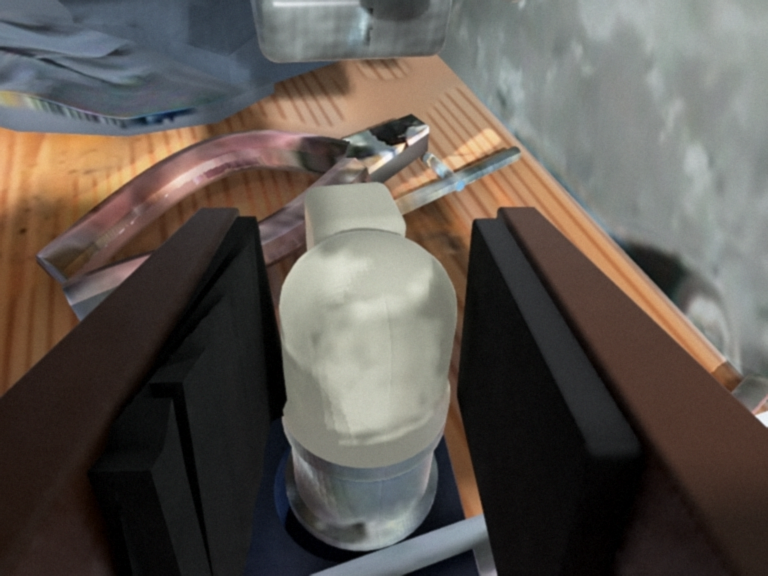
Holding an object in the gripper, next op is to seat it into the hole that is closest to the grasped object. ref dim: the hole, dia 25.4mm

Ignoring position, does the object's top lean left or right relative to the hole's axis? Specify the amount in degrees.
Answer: left, 1°
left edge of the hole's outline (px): (274, 479)
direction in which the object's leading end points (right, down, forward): [-0.05, 0.78, 0.63]
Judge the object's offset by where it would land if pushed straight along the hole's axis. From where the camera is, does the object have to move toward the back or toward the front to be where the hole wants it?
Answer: back
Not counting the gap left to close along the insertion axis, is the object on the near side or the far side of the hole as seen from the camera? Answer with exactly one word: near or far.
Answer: near
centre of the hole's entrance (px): (348, 482)
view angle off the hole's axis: 21°
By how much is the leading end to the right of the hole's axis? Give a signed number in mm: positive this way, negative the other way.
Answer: 2
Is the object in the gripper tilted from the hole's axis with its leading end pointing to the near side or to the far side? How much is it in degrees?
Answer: near side, 10°
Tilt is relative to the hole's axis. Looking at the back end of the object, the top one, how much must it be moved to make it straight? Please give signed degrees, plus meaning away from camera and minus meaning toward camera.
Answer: -10°
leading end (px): (361, 474)
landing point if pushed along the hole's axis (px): (360, 492)
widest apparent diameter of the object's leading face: 150 px
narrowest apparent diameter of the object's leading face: 136 px
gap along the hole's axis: 8 mm
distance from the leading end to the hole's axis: 3 mm
